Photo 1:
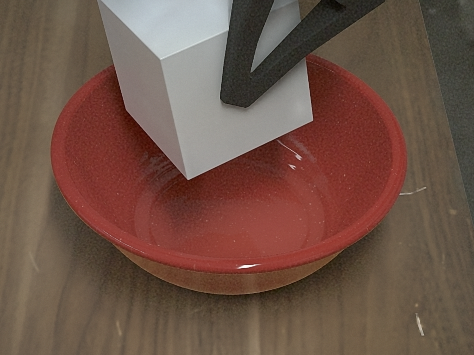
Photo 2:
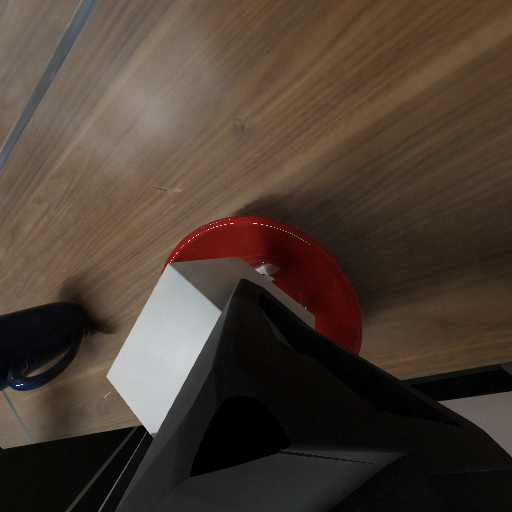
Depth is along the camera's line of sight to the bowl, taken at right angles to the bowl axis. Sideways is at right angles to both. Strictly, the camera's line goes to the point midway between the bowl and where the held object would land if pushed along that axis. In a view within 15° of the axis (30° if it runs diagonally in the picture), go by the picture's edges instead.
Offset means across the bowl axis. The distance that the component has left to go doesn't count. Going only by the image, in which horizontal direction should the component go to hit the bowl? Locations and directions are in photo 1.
Rightward
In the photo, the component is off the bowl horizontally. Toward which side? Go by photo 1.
The left side
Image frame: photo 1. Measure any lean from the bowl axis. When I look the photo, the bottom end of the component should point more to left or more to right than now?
left
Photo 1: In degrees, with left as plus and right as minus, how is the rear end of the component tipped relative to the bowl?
+8°
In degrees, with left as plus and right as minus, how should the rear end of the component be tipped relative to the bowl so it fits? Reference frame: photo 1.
-8°
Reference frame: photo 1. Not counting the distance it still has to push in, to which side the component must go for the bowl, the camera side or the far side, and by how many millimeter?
To the camera side, 10.0 mm.
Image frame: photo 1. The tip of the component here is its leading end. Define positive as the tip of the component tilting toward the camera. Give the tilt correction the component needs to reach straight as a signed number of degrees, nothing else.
-2
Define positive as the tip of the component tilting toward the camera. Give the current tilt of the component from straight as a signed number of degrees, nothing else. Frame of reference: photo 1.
2
